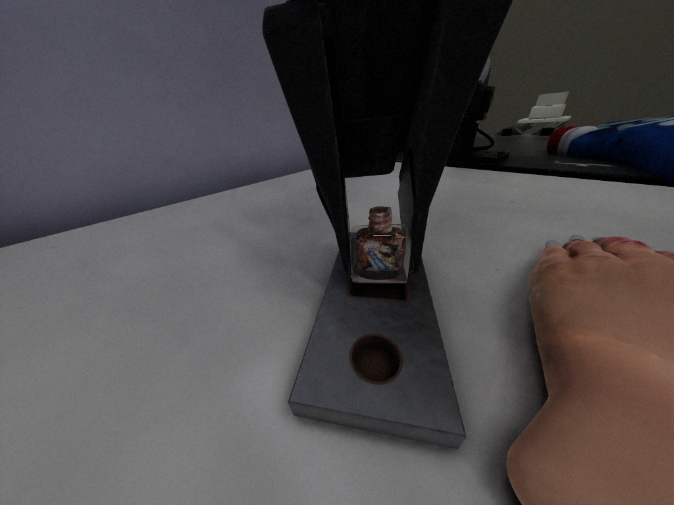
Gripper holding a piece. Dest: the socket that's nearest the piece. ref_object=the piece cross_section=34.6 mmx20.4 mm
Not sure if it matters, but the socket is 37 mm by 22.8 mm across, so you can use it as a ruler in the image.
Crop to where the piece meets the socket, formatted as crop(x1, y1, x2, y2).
crop(310, 200, 460, 350)
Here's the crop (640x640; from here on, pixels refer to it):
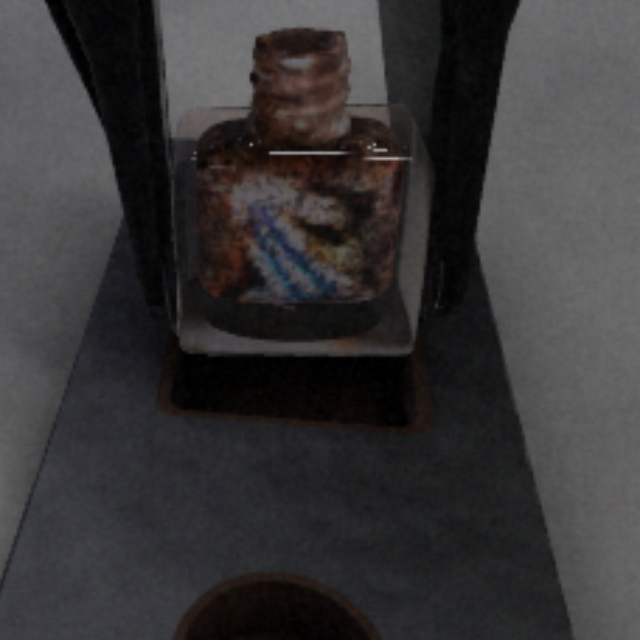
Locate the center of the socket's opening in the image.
(291, 366)
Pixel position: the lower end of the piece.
(291, 319)
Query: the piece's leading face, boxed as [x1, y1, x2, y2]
[178, 282, 416, 362]
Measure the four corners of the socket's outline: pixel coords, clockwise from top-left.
(185, 315), (407, 328), (419, 429), (166, 409)
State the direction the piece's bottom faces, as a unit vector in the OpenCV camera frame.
[0.08, 0.85, 0.52]
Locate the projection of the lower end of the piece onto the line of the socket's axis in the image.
(293, 326)
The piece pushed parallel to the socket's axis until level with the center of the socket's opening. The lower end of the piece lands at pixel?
(290, 359)
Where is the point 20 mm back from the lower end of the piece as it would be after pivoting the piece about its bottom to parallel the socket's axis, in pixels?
(295, 211)
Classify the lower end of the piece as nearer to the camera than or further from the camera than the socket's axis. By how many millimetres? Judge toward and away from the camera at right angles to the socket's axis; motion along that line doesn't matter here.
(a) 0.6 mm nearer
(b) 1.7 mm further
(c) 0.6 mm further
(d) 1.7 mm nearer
b
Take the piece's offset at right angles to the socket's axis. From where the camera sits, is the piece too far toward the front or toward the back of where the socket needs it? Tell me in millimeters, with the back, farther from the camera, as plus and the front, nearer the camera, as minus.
+1.7 mm
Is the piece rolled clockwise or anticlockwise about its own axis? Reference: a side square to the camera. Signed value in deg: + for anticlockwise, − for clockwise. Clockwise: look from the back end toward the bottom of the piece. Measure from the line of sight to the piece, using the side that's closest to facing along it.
4.4
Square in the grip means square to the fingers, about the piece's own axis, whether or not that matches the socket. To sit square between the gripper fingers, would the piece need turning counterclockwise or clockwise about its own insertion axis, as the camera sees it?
Counterclockwise
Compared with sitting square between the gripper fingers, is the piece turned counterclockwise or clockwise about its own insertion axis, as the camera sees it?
Clockwise
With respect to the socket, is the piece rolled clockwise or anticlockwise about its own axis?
anticlockwise
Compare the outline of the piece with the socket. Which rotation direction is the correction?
Clockwise
